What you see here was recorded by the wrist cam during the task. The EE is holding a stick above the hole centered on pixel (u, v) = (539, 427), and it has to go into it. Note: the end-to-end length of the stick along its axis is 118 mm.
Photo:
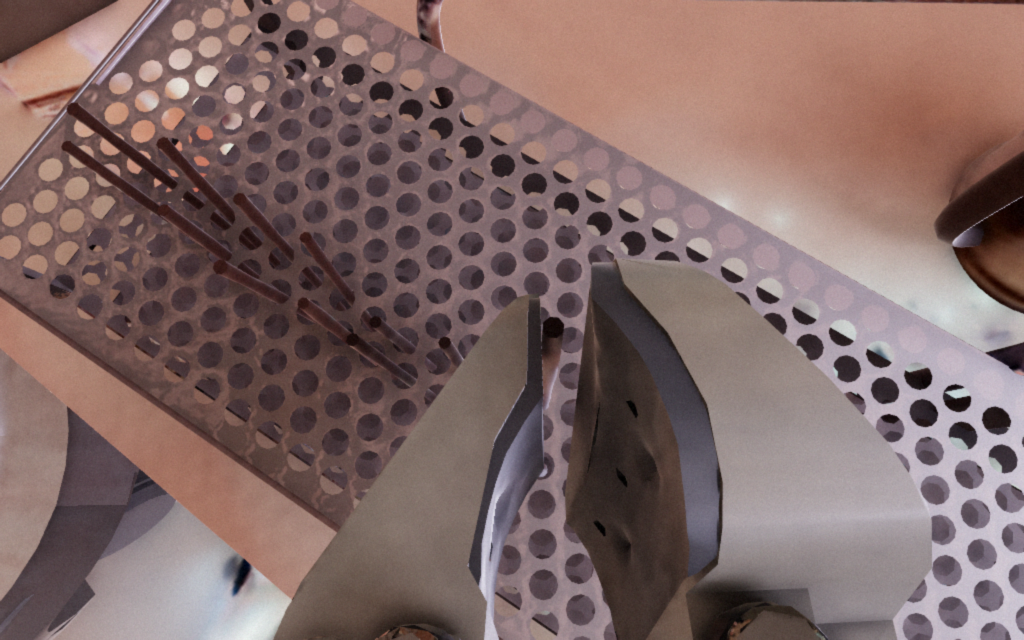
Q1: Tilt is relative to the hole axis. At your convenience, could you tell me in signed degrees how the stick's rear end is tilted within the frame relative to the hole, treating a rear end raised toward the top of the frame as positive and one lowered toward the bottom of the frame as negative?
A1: -2°
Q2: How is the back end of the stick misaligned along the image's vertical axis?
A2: Tilted down
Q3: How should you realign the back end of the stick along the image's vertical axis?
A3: Tilt it up
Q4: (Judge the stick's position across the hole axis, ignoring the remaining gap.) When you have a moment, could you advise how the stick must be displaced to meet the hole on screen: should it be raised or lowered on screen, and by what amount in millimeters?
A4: Lowered, 6 mm
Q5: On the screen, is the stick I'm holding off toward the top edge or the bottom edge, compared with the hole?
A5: top
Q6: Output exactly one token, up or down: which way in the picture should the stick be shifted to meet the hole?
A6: down
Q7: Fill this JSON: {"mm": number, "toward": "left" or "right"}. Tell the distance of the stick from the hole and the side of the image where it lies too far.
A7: {"mm": 1, "toward": "right"}
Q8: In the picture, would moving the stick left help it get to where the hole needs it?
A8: Yes
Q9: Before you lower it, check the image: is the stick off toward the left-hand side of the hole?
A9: No
